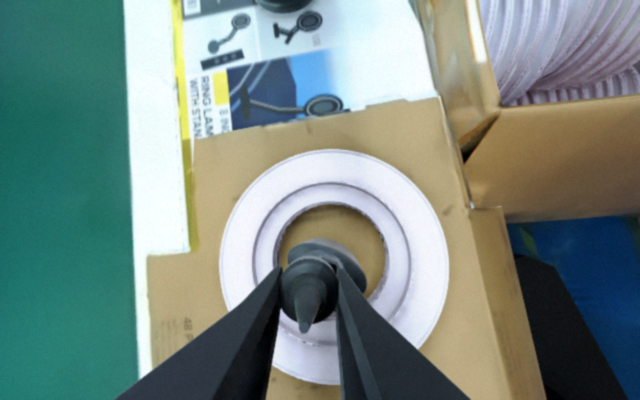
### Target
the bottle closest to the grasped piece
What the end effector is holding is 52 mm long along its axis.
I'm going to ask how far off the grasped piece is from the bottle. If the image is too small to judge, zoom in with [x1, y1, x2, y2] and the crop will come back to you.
[240, 240, 370, 370]
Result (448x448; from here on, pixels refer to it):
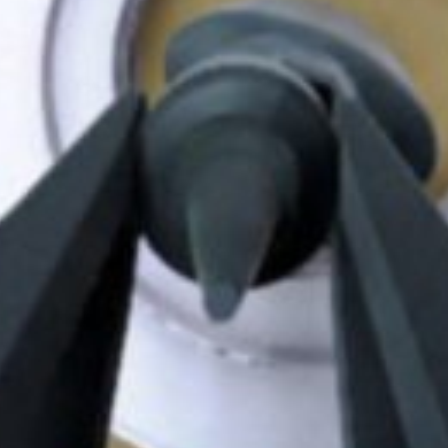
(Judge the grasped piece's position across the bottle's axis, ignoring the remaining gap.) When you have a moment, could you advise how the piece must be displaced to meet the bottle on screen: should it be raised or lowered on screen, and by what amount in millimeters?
Raised, 1 mm
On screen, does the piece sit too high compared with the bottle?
No
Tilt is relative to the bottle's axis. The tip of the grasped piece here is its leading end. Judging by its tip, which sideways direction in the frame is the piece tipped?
Left
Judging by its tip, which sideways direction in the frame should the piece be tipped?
Right
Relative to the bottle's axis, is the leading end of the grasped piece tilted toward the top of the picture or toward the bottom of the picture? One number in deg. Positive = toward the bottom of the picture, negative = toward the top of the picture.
+2
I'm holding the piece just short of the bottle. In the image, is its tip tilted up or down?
Down
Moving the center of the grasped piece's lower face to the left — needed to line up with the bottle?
no
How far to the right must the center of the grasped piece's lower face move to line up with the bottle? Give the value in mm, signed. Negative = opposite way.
+7
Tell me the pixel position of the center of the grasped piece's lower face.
[239, 150]
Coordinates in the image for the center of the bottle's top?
[289, 135]
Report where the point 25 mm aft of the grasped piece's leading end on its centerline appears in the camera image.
[233, 200]
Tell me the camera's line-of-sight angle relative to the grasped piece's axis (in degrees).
12
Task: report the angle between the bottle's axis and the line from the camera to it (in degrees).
13
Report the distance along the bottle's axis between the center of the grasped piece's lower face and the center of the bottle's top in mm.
Hard to tell from nearly end-on: about 0 to 9 mm. A look from the side would help.
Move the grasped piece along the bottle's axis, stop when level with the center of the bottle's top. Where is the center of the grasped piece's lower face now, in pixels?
[242, 144]
